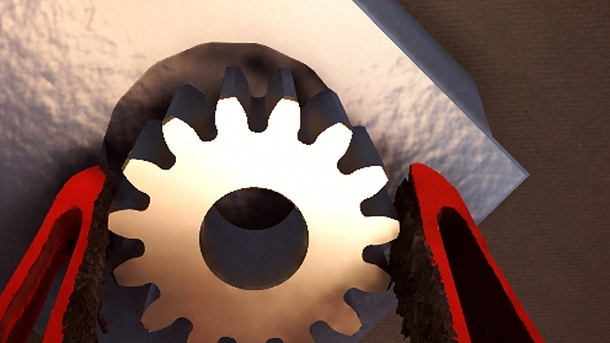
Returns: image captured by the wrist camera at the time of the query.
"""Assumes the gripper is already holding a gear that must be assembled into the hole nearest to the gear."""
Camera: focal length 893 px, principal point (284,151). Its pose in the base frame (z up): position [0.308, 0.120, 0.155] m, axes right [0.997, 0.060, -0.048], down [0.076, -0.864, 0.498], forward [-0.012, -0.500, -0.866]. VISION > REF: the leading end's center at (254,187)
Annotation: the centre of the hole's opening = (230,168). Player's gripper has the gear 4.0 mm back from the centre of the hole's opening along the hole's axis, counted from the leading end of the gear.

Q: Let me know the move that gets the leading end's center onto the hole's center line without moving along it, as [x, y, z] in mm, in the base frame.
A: [-4.0, 2.1, 0.1]
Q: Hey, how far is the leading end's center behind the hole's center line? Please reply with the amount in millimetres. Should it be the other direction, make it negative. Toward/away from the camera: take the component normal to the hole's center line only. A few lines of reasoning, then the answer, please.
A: Leading end at (254,187), hole at (230,168)
Gap along the axis ≈ 4.0 mm
Pushed straight in, it lands at (252,180)
Its miss has a component of 16.8 px away from the viewer
Scale that way ≈ 5.48 px/mm
Offset = 16.8 / 5.48 = 3.1 mm
So: +3.1
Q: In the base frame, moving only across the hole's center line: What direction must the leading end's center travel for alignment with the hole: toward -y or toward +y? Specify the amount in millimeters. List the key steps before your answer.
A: Move to the right ≈ -3.4 mm, along [0.95, 0.23, -0.21]
Move away from the viewer ≈ -3.1 mm, along [0.27, -0.94, 0.20]
y: -3.4 × 0.23 + -3.1 × -0.94 = 2.1 mm
So: +y, 2.1 mm
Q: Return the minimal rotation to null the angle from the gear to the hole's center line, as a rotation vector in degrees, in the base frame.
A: [1, 5, -1]
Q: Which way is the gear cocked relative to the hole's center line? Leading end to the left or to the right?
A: right
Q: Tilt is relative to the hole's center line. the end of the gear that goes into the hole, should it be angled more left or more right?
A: left
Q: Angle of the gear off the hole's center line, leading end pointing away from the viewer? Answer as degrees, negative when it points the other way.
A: +2
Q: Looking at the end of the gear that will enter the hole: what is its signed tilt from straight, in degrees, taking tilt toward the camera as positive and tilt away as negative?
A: -2°
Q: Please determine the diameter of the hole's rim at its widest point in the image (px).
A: 256 px
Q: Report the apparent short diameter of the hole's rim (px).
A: 244 px
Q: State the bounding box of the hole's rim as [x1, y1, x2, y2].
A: [100, 42, 355, 287]
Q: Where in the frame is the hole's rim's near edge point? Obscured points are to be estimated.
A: (200,44)
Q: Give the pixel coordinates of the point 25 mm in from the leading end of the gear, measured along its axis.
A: (254,238)
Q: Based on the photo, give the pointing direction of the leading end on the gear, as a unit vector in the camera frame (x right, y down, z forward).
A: [-0.03, -0.25, 0.97]
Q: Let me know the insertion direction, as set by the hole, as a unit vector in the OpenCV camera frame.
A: [-0.12, -0.27, 0.96]
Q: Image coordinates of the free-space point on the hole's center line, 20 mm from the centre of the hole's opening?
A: (237,207)
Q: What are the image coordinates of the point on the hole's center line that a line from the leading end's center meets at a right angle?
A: (231,175)
